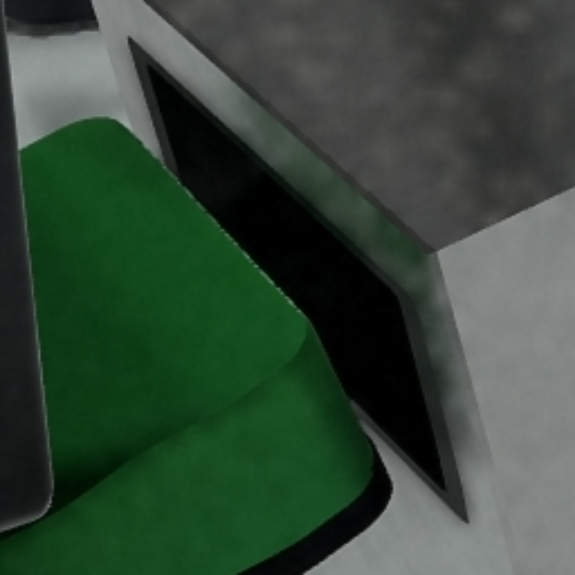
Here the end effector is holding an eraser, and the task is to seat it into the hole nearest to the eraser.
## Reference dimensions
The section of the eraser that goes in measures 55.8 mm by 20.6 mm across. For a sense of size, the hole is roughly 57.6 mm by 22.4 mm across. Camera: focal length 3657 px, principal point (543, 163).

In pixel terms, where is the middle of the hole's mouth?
(291, 269)

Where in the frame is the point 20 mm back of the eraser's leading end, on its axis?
(66, 408)

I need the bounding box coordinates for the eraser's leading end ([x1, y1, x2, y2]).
[114, 103, 409, 497]

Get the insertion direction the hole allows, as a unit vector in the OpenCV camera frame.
[0.86, -0.40, 0.31]

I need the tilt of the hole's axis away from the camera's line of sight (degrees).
76°

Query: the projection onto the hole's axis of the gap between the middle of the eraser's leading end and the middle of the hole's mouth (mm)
5.2 mm

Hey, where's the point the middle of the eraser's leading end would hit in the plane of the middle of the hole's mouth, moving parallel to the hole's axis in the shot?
(306, 268)

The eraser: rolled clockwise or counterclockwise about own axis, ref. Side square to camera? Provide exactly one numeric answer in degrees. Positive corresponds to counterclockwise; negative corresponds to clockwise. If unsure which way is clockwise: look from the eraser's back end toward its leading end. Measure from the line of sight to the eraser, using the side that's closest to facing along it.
-33

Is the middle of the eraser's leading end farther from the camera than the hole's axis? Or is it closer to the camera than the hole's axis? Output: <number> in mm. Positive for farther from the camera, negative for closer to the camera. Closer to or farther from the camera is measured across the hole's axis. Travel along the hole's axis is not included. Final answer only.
-5.2

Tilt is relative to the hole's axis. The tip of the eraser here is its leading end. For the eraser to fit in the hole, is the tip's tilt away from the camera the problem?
No

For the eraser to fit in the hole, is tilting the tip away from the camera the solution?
Yes

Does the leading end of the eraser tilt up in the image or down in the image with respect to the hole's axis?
up

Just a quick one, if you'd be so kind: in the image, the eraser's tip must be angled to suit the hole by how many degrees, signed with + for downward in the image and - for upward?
+7°
